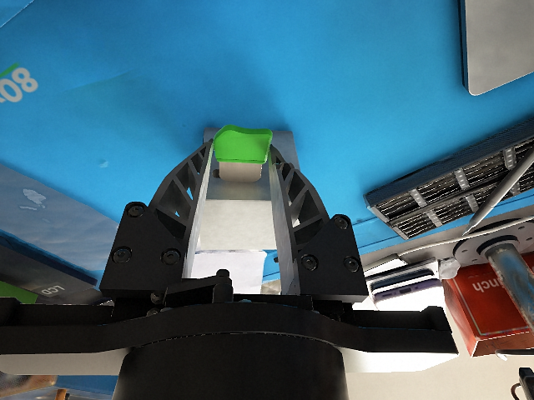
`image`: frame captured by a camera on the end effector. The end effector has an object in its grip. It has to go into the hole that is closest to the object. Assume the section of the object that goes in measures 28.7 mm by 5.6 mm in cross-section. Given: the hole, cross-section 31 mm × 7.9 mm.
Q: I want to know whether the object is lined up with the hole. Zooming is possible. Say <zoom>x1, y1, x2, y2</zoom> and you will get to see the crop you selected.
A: <zoom>180, 80, 310, 210</zoom>
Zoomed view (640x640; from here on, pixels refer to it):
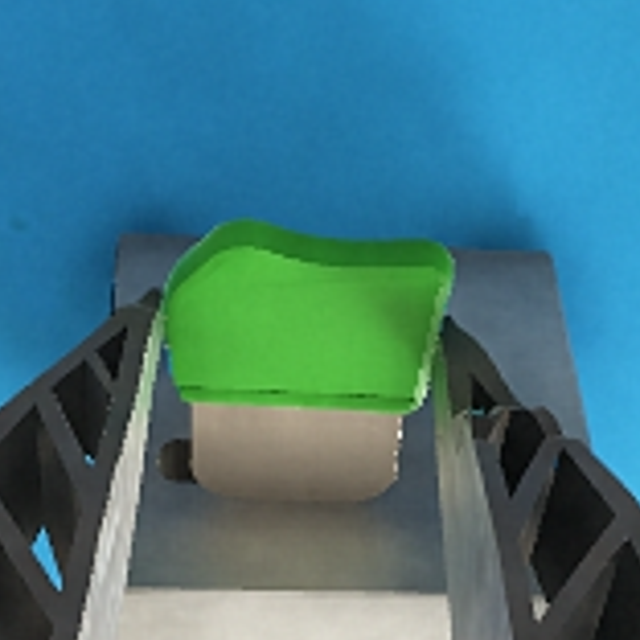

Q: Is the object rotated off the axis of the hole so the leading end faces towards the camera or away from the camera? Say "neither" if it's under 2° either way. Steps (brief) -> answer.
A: Leading end at (292, 499)
30 mm back along its center line: (301, 351)
If it were straight, that would be at (303, 308)
The difference has a component of 37.3 px towards the camera
At about 5.74 px/mm, that's 37.3 / 5.74 = 6.5 mm
Its back end leans asin(6.5 / 30) = 13° that way, so its leading end points away from the camera
=> away

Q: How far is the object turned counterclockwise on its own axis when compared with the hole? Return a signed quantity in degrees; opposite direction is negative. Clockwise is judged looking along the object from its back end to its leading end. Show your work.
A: Across its leading end, its midline runs from (210, 496) to (372, 502)
Matched to the hole, that would run from (210, 497) to (372, 500)
So it's rolled about 1° clockwise
=> -1

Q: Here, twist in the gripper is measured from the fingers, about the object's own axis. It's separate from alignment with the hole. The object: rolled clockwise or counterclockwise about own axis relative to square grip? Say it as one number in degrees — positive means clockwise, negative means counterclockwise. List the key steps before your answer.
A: Across its leading end, its midline runs from (210, 496) to (372, 502)
Square in the fingers, that would run from (210, 495) to (372, 502)
So it's rolled about 0°
=> 0

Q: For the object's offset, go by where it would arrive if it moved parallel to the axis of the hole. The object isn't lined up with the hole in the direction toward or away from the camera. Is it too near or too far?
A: Too near

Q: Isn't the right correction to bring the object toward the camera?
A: No

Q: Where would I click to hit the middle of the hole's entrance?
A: (278, 463)

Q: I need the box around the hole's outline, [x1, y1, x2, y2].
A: [155, 438, 399, 487]

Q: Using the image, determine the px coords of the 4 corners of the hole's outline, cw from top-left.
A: (158, 438), (396, 445), (399, 487), (155, 481)

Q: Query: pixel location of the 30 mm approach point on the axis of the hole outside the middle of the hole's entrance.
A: (287, 273)

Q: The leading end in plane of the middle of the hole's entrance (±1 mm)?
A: yes

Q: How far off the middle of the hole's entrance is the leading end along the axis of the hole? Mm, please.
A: 0.5 mm

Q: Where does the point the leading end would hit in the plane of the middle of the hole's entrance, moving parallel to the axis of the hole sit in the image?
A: (291, 502)
